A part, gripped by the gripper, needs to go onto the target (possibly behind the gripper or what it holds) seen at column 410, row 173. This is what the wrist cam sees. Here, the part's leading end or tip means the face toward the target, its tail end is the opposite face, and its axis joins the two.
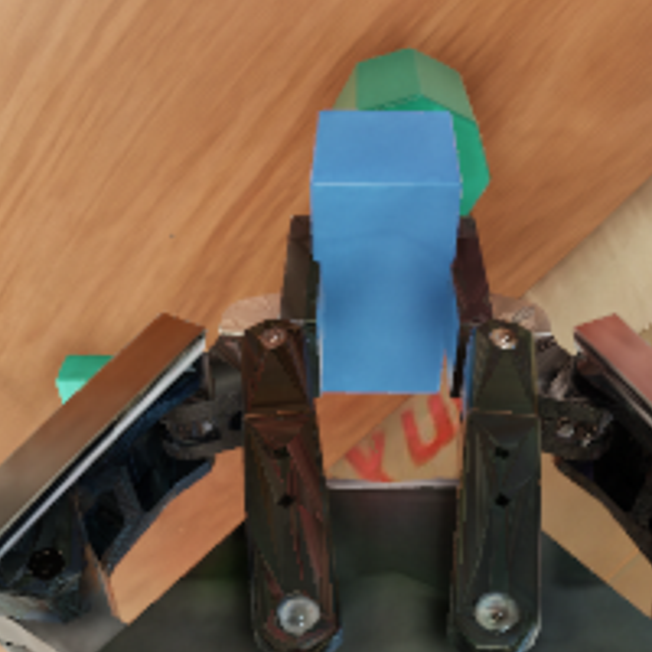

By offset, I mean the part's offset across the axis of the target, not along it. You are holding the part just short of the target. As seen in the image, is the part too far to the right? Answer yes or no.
No
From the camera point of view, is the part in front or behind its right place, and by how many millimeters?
Behind, 8.3 mm
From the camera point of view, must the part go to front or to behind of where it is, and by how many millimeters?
To front, 8.3 mm
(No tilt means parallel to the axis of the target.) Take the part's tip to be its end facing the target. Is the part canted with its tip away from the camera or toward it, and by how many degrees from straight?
Tip toward the camera, 8°
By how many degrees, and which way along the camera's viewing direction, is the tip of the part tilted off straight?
8° toward the camera
